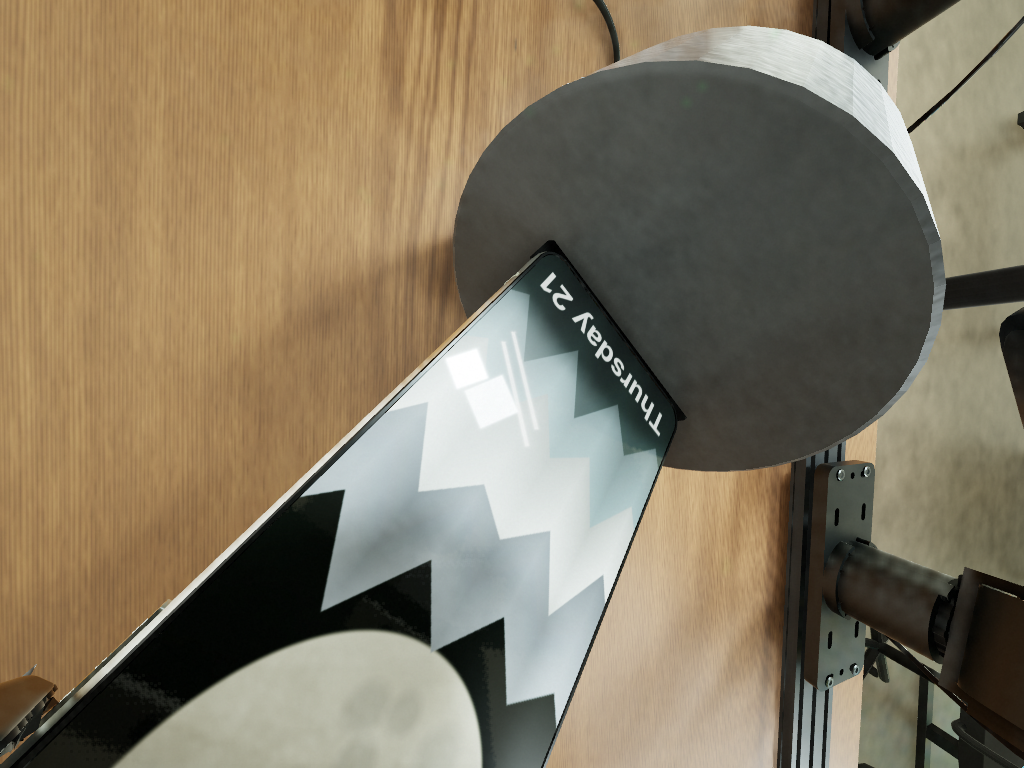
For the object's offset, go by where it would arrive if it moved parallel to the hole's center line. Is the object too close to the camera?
Yes.
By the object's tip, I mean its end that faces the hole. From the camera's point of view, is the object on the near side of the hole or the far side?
The near side.
